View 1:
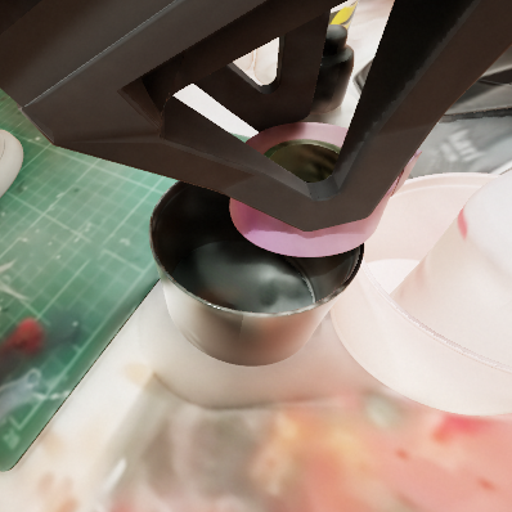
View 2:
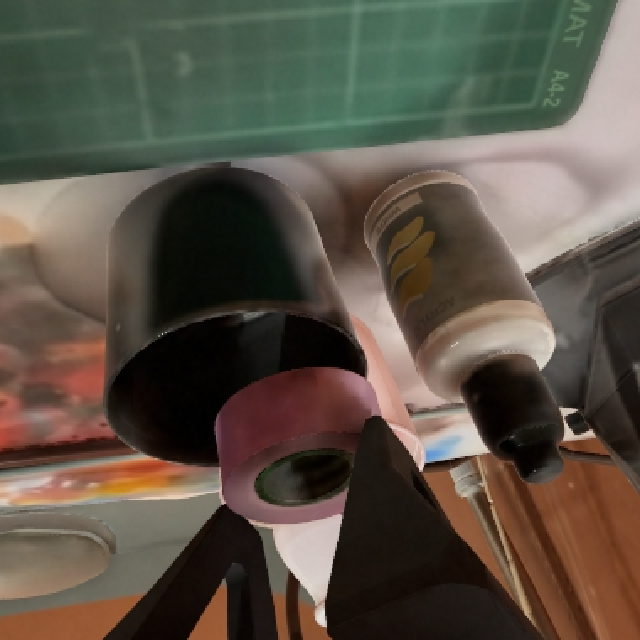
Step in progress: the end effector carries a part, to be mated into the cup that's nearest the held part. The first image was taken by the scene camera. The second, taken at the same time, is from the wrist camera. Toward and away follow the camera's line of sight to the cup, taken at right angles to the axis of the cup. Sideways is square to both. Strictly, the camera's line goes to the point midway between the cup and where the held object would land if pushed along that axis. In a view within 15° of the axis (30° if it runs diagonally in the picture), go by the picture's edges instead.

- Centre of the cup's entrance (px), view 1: [244, 225]
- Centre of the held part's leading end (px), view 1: [297, 205]
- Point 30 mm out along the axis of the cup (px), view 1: [253, 159]
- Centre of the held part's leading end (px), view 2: [296, 417]
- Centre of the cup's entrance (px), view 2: [239, 398]
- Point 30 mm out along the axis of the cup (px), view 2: [258, 511]
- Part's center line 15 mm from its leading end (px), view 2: [308, 468]
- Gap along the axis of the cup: 1 mm
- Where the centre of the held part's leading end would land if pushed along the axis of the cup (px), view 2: [295, 412]
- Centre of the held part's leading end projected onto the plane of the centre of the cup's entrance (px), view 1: [296, 208]
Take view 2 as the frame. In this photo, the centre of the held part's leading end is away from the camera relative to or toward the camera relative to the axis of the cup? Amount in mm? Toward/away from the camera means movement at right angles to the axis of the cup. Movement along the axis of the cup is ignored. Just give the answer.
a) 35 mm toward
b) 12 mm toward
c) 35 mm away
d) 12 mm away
d
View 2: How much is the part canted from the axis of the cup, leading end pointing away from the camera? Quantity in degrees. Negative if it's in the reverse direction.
2
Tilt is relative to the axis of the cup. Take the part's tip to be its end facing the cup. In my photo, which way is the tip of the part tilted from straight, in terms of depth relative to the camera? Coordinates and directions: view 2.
Away from the camera
